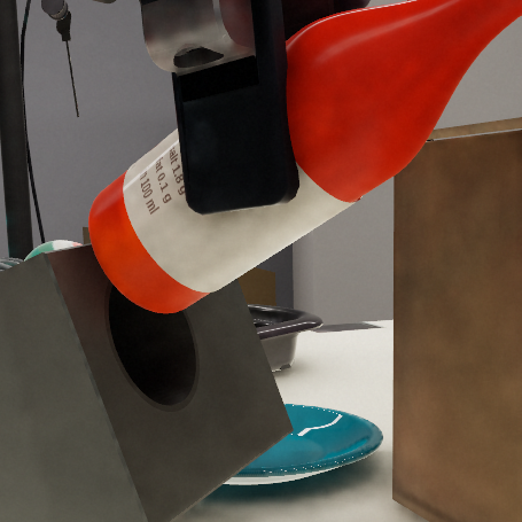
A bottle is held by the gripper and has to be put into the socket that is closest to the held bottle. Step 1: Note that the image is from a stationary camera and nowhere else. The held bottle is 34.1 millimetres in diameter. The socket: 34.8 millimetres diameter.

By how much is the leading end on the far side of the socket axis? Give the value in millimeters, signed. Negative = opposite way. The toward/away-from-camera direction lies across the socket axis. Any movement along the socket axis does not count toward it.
-3.4

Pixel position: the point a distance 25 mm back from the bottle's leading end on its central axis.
(212, 201)

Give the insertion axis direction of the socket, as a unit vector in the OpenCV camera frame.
[-0.79, 0.28, 0.54]

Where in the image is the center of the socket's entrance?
(154, 336)

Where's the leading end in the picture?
(136, 256)

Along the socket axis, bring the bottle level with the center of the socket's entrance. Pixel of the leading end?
(117, 264)

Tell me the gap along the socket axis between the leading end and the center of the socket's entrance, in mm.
5.7

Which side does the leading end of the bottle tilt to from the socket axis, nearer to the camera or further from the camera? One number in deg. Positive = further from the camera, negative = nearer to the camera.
4

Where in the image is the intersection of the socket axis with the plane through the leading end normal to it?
(173, 329)

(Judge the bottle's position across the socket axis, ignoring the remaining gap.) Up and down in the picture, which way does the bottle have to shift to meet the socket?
Down

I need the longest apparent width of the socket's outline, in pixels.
143

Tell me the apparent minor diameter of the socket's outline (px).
76

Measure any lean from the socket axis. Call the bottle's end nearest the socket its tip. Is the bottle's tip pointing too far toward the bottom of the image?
Yes

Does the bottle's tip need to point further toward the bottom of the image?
No
